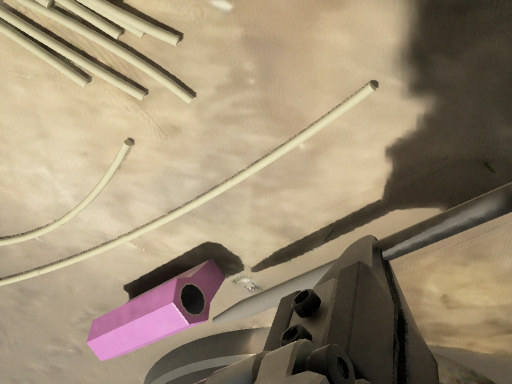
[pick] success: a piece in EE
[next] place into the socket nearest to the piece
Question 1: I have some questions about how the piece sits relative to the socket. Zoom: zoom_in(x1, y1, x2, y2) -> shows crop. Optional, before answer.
zoom_in(160, 254, 290, 384)
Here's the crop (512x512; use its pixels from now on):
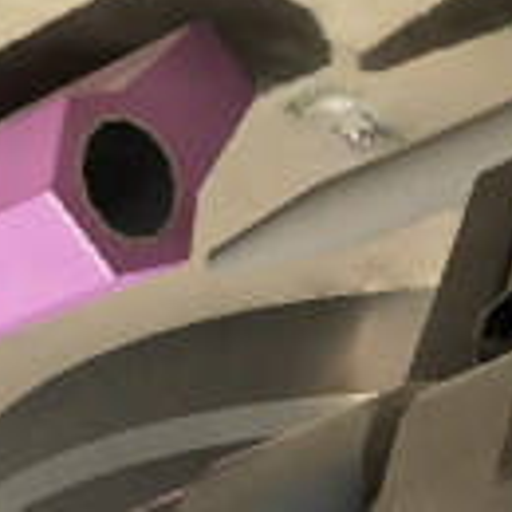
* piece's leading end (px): (215, 264)
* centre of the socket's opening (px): (129, 178)
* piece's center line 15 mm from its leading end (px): (338, 213)
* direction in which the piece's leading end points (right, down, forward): [-0.71, 0.43, 0.56]
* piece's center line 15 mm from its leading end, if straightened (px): (343, 213)
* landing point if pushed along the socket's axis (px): (208, 267)
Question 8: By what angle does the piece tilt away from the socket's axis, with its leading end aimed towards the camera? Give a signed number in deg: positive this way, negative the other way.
-2
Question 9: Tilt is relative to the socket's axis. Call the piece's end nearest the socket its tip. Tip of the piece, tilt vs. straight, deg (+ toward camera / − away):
-2°
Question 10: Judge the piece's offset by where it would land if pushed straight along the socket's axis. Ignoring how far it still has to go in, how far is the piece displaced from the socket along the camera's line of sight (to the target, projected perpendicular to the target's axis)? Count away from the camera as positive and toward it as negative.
+5 mm
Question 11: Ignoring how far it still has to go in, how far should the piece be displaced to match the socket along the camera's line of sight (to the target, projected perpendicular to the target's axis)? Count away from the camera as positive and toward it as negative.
-5 mm
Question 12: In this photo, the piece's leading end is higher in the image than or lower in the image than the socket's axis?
lower
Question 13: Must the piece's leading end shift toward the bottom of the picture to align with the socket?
no
